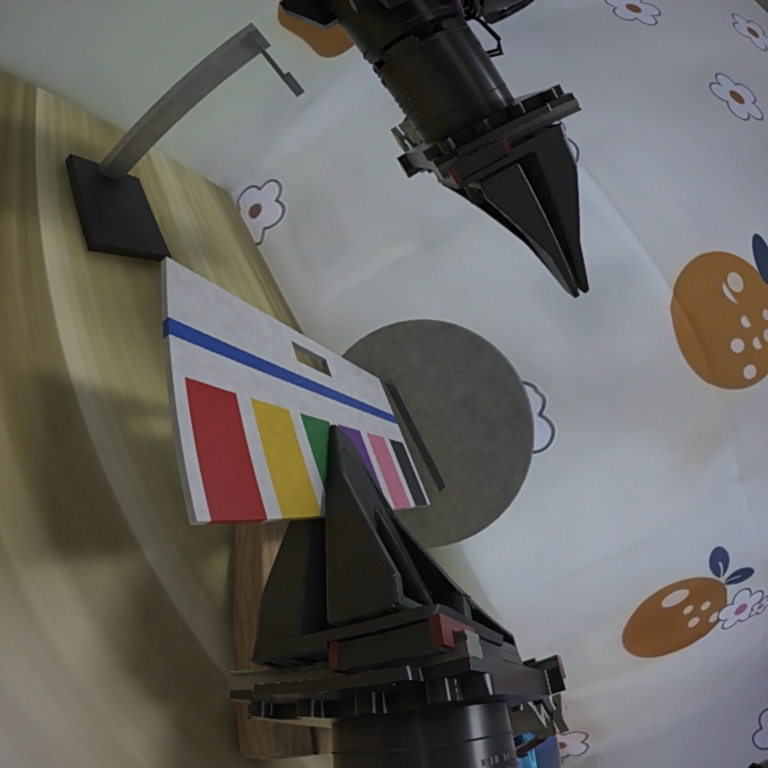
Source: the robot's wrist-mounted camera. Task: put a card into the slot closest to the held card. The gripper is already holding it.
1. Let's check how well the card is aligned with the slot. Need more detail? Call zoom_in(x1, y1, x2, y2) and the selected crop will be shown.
zoom_in(90, 240, 480, 630)
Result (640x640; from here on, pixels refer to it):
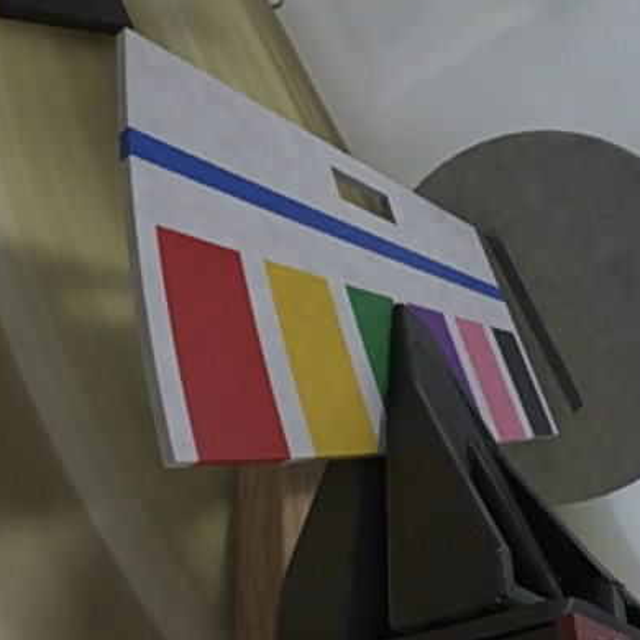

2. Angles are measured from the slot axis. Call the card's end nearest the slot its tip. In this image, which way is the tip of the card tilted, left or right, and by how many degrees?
Right, 6 degrees

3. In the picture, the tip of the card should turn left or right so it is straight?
left

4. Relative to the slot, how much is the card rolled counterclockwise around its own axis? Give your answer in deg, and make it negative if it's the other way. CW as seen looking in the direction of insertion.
-1

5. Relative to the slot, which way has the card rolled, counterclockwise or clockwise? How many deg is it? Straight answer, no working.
clockwise, 1°

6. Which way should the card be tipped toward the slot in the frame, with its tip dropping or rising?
rising

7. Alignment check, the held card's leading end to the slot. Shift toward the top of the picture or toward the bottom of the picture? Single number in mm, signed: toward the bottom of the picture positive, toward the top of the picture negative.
-2.2

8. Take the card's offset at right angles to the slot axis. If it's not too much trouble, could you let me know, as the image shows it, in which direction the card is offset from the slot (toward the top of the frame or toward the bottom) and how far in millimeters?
Toward the bottom of the frame, 2.2 mm

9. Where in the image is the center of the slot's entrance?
[533, 318]

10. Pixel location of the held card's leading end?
[510, 327]

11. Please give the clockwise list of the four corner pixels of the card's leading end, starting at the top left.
[468, 232], [474, 228], [558, 432], [550, 436]

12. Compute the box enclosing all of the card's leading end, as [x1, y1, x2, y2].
[468, 228, 558, 436]

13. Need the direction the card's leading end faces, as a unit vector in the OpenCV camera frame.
[0.42, 0.24, 0.88]

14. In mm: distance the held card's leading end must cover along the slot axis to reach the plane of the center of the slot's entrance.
Can't tell exactly at this size: roughly 32 to 59 mm. A closer look would help.

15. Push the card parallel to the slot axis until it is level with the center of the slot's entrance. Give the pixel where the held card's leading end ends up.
[537, 324]
